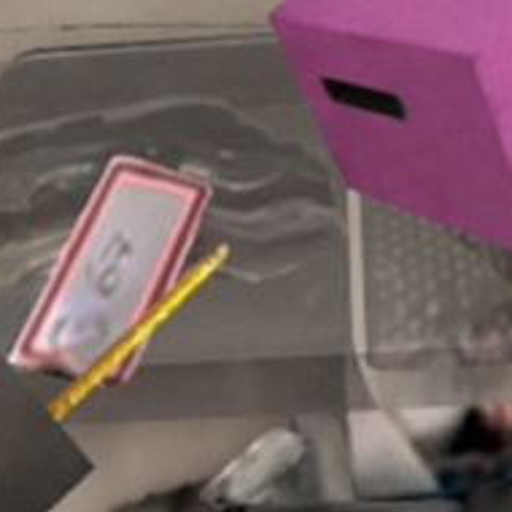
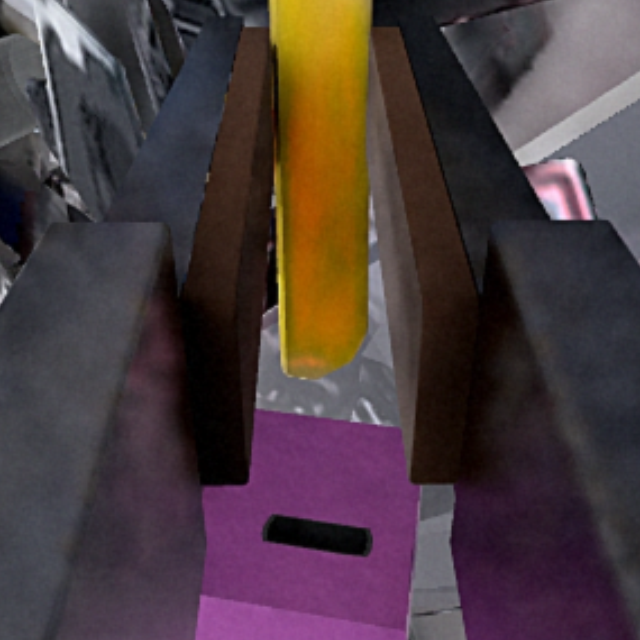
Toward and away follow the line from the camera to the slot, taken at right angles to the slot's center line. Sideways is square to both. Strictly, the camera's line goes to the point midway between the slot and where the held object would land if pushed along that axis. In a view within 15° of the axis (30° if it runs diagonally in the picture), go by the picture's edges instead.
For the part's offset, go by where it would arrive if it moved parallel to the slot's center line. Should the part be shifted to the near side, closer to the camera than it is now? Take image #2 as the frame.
Yes
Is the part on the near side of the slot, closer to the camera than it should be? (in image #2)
No
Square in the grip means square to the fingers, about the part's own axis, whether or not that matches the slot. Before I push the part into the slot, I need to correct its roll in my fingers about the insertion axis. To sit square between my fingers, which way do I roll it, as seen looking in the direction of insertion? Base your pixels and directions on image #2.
Clockwise
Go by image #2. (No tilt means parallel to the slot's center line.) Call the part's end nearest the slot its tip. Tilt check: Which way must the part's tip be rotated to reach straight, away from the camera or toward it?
The tip must be rotated 2° away from the camera.
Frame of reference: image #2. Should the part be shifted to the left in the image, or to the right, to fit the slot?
It should be shifted to the left.
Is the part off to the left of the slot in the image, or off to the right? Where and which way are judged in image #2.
It's off to the right.
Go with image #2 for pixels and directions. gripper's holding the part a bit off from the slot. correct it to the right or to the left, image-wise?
to the left
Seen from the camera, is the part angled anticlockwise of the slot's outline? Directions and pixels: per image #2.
Yes
